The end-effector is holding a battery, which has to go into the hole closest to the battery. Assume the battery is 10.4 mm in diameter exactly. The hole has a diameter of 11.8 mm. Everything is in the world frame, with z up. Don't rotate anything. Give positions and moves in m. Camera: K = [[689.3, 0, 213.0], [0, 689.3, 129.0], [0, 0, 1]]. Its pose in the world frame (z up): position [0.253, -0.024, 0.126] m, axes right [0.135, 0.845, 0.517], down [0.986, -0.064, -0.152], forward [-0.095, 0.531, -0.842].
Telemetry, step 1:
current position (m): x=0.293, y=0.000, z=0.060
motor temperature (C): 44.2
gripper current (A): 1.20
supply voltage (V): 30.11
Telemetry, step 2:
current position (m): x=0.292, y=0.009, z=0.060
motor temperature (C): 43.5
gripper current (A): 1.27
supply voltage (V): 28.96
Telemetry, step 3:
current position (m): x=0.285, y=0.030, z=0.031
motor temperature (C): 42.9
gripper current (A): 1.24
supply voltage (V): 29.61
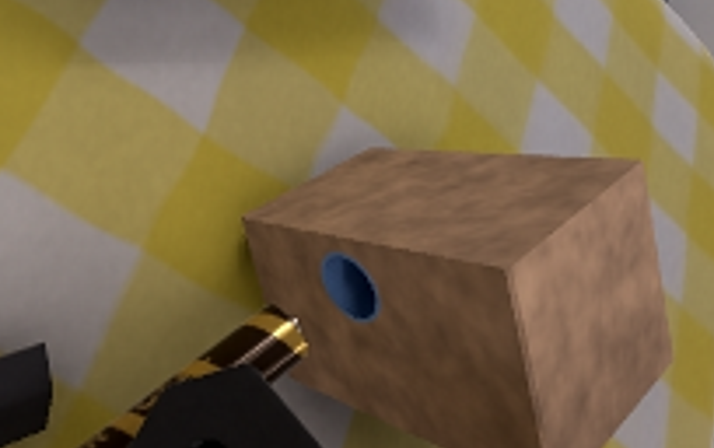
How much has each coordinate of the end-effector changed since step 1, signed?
x=-0.008, y=0.030, z=-0.029
